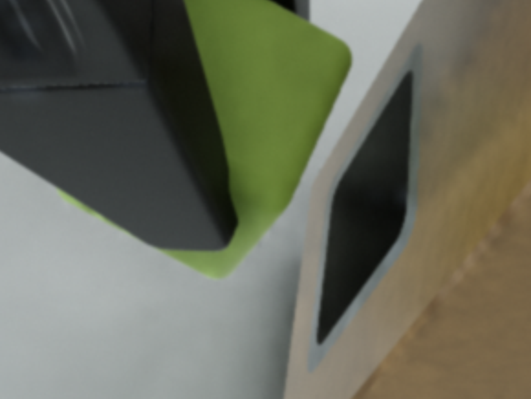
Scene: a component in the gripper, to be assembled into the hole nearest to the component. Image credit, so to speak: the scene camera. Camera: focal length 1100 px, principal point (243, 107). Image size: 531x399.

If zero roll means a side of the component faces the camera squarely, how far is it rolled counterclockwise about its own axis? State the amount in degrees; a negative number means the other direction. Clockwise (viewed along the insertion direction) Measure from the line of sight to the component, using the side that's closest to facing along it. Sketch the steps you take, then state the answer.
Across its leading end, its midline runs from (253, 254) to (326, 95)
Square to the camera, that would run from (243, 261) to (340, 81)
So it's rolled about 32° counterclockwise
So: 32

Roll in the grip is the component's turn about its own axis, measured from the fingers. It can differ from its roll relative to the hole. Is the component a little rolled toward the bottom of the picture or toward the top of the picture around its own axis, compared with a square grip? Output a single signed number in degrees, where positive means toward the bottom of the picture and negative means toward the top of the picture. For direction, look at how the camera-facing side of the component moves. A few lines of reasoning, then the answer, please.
Across its leading end, its midline runs from (253, 254) to (326, 95)
Square in the fingers, that would run from (260, 245) to (319, 105)
So it's rolled about 11° toward the bottom of the picture
So: 11

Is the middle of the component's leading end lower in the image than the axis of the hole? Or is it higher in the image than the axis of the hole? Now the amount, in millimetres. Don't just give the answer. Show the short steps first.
Leading end at (292, 170), hole at (364, 206)
Gap along the axis ≈ 10.0 mm
Pushed straight in, it lands at (364, 195)
Its miss has a component of 11.0 px toward the top of the picture
Scale that way ≈ 7.85 px/mm
Offset = 11.0 / 7.85 = 1.4 mm
So: higher, 1.4 mm

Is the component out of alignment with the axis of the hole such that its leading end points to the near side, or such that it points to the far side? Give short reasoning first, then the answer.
If it were straight, the component would be seen about 79° from end-on
It's seen about 84° from end-on
Its back end leans 84 - 79 = 5° to the far side, so its leading end points to the near side
So: near side

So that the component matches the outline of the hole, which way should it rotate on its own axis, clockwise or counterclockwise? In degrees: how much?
counterclockwise, 13 degrees

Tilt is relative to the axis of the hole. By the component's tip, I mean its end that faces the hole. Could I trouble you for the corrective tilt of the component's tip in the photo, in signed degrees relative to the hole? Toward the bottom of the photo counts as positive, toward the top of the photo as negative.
-10°
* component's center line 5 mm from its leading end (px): (257, 152)
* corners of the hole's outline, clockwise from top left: (413, 60), (405, 228), (314, 353), (333, 190)
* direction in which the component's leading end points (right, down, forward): [0.88, 0.48, 0.04]
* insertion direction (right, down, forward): [0.94, 0.32, 0.12]
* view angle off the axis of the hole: 75 degrees
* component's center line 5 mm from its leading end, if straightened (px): (255, 158)
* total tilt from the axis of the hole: 11 degrees
